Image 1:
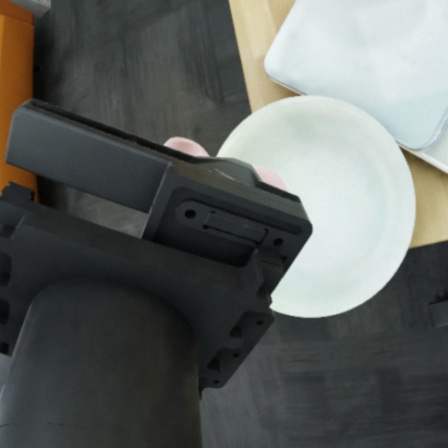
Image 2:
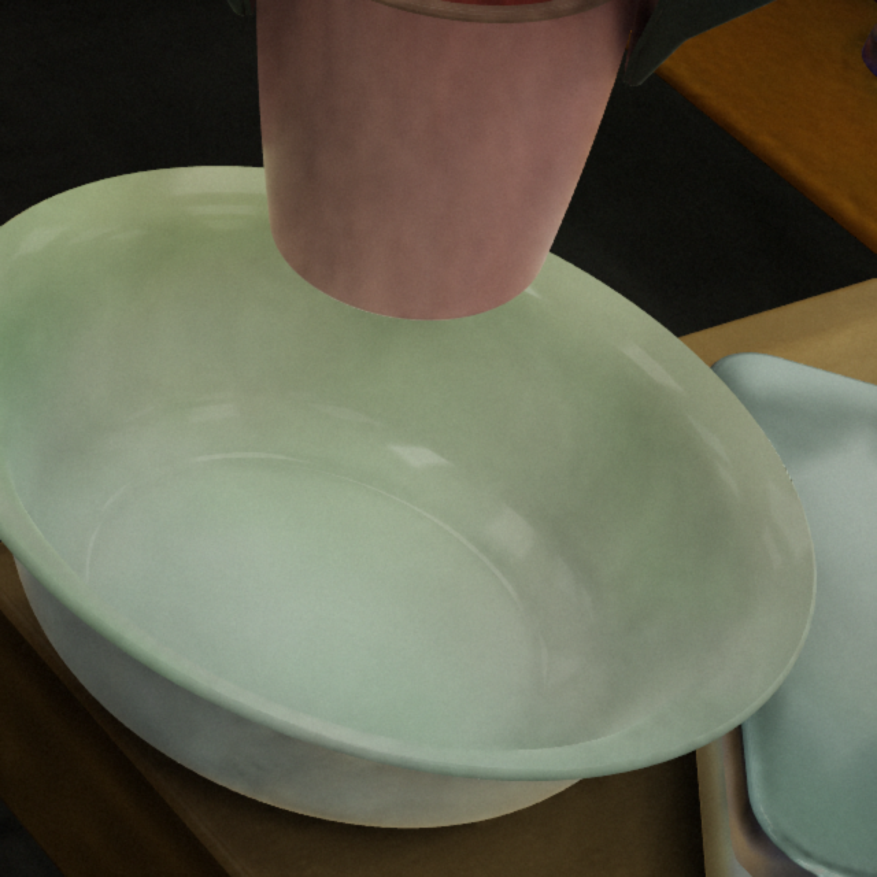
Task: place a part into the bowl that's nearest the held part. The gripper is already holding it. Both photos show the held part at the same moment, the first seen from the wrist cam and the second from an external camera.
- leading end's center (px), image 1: (257, 201)
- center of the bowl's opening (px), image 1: (300, 207)
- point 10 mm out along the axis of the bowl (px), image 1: (295, 207)
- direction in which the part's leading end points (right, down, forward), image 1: [0.43, -0.17, 0.89]
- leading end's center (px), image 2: (407, 237)
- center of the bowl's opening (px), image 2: (390, 434)
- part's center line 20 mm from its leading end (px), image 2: (422, 142)
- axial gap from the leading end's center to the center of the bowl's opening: 27.7 mm
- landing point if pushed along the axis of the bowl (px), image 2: (359, 362)
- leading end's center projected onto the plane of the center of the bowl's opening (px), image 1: (274, 201)

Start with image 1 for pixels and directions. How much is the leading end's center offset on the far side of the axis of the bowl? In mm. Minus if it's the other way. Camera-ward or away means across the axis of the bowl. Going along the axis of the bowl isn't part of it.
19.1

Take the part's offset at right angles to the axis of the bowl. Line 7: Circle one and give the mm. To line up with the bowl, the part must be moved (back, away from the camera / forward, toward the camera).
Forward, toward the camera, 19.1 mm

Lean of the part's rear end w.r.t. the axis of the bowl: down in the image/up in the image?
down

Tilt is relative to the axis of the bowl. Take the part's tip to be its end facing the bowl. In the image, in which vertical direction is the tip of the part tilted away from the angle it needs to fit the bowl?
Up

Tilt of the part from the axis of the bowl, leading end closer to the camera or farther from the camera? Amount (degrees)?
2° closer

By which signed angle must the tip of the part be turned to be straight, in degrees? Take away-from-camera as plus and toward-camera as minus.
+2°

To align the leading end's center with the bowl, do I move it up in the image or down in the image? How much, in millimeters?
4.7 mm down

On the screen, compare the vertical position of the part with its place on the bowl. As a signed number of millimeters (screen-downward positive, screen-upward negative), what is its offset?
-4.7 mm

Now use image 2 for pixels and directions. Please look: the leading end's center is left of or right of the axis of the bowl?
left
